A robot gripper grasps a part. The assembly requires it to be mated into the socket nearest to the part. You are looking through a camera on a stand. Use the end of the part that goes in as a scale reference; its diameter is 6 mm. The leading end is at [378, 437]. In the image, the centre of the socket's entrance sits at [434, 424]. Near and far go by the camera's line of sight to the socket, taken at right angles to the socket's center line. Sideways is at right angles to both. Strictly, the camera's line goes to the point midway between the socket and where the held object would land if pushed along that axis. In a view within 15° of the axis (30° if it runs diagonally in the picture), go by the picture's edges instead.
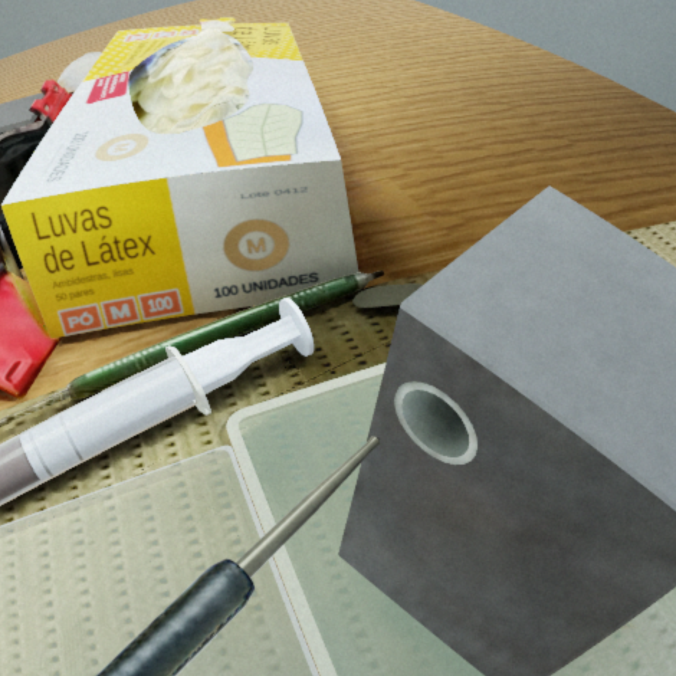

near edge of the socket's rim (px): [453, 407]
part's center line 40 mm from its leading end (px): [140, 668]
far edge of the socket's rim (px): [418, 439]
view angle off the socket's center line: 56 deg
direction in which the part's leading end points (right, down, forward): [0.65, -0.62, 0.44]
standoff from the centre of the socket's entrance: 6 mm
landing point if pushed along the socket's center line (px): [405, 411]
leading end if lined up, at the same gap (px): [408, 451]
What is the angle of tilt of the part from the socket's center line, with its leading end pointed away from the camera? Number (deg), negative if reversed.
-1
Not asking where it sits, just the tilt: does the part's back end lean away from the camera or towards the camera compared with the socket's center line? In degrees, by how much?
away, 1 deg
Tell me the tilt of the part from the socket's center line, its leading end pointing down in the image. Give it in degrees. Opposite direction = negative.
-1
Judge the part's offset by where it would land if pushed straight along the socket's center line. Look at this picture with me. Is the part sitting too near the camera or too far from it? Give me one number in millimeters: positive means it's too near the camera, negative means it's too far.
-3 mm
